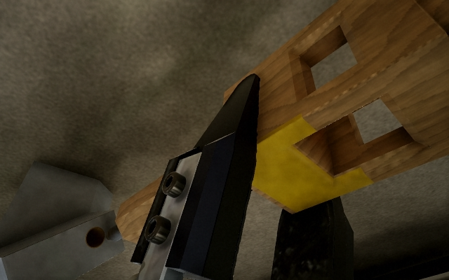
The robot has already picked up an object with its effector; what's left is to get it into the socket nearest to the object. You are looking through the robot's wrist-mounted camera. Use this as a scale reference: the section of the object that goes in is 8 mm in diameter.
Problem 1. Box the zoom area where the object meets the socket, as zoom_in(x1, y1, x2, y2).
zoom_in(50, 180, 150, 280)
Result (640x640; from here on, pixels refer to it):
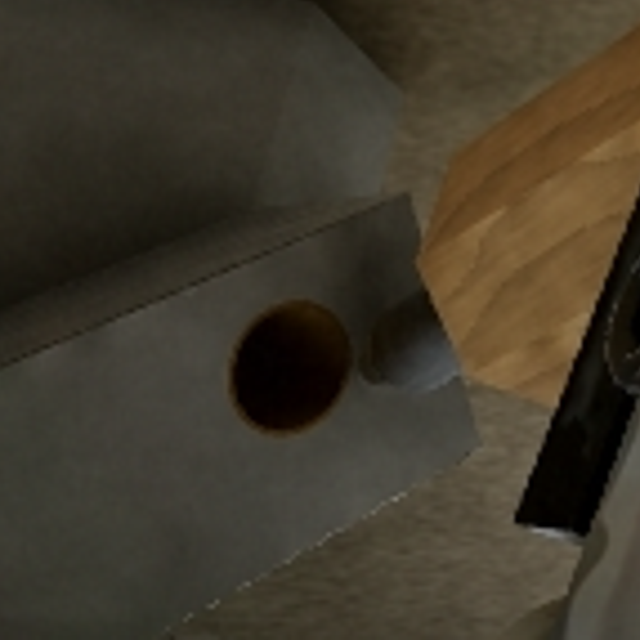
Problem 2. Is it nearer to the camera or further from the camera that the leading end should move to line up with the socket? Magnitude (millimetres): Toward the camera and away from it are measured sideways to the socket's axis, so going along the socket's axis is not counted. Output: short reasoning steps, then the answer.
Leading end at (381, 364), socket at (291, 367)
Gap along the axis ≈ 2.4 mm
Pushed straight in, it lands at (366, 364)
Its miss has a component of 75.0 px further from the camera
Scale that way ≈ 10.75 px/mm
Offset = 75.0 / 10.75 = 7.0 mm
=> nearer, 7.0 mm
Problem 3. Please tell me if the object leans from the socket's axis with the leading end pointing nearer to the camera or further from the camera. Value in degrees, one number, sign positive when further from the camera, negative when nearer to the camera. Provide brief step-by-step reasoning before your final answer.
Leading end at (381, 364)
30 mm back along its center line: (556, 262)
If it were straight, that would be at (594, 359)
The difference has a component of 36.3 px nearer to the camera
At about 10.64 px/mm, that's 36.3 / 10.64 = 3.4 mm
Its rear end leans asin(3.4 / 30) = 7° that way, so its leading end points further from the camera
=> 7
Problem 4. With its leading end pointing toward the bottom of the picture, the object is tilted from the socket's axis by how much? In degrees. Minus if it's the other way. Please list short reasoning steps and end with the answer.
Leading end at (381, 364)
30 mm back along its center line: (556, 262)
If it were straight, that would be at (594, 359)
The difference has a component of 98.2 px toward the top of the picture
At about 13.36 px/mm, that's 98.2 / 13.36 = 7.4 mm
Its rear end leans asin(7.4 / 30) = 14° that way, so its leading end points toward the bottom of the picture
=> 14
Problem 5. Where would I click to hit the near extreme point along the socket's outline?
(234, 369)
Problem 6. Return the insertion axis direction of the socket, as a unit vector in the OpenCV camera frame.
[-0.79, 0.21, 0.58]
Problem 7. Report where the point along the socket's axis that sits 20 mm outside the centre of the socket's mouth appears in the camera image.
(424, 365)
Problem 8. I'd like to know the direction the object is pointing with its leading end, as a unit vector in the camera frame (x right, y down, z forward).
[-0.69, 0.46, 0.56]
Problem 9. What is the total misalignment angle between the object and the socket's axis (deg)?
16°
